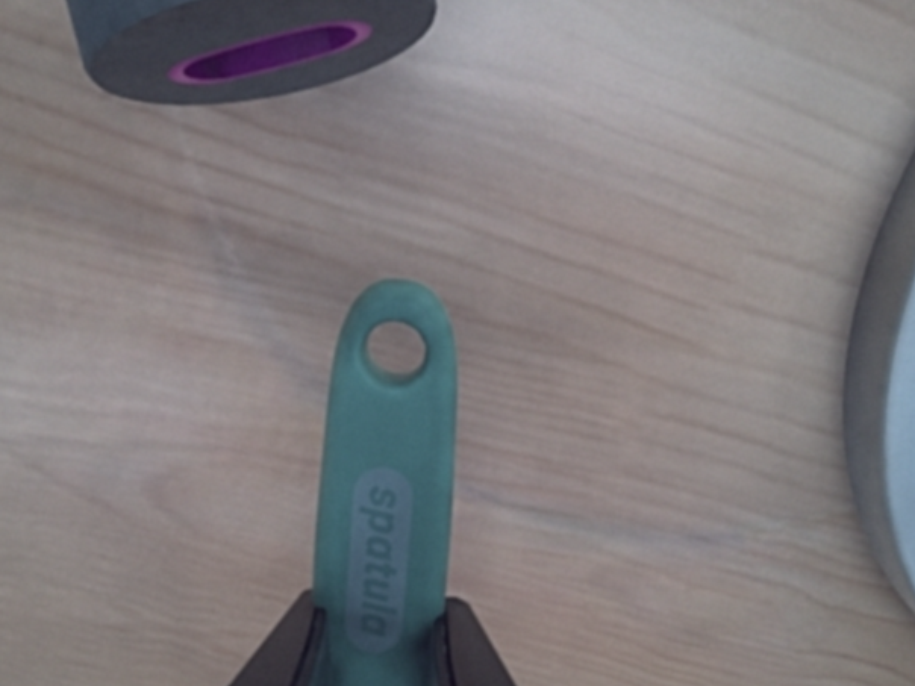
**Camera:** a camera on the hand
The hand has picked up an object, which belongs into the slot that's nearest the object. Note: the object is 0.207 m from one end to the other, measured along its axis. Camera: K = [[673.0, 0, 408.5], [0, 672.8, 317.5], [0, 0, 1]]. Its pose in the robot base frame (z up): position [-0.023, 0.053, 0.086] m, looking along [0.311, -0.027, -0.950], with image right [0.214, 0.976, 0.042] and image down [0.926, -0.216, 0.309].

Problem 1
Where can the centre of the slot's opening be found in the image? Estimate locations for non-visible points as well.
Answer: (270, 54)
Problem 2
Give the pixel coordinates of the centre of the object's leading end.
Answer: (401, 278)
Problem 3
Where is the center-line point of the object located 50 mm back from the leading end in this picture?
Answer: (375, 653)
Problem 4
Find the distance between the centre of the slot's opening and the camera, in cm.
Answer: 7.5 cm
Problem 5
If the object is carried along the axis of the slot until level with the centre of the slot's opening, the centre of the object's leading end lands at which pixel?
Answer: (351, 57)
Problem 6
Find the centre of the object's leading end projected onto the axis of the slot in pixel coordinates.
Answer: (328, 298)
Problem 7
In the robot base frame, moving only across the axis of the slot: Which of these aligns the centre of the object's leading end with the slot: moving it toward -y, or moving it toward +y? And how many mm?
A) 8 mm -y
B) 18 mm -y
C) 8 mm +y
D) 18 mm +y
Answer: A
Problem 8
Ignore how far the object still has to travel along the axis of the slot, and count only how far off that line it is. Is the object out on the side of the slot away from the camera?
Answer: Yes
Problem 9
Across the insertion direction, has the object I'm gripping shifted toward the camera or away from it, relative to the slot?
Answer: It has shifted away from the camera.
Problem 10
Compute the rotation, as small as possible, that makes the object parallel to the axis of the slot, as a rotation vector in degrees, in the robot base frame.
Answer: [-3, -6, 16]
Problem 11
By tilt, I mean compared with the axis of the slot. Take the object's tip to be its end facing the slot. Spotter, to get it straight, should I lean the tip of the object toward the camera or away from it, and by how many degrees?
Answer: Away from the camera, 7°
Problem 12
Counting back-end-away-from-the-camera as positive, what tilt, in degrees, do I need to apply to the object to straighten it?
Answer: -7 degrees
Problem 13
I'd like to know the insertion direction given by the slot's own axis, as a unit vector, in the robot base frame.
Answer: [-0.98, 0.00, -0.21]
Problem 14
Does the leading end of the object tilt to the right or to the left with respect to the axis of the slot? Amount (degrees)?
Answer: right, 16°
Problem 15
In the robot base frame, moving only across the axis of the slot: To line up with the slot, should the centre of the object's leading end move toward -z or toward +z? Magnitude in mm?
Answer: +z, 7 mm
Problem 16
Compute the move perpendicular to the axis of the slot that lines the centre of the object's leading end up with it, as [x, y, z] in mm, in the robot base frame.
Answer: [-1.6, -7.8, 7.4]
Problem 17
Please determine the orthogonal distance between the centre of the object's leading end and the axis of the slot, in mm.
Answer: 11 mm
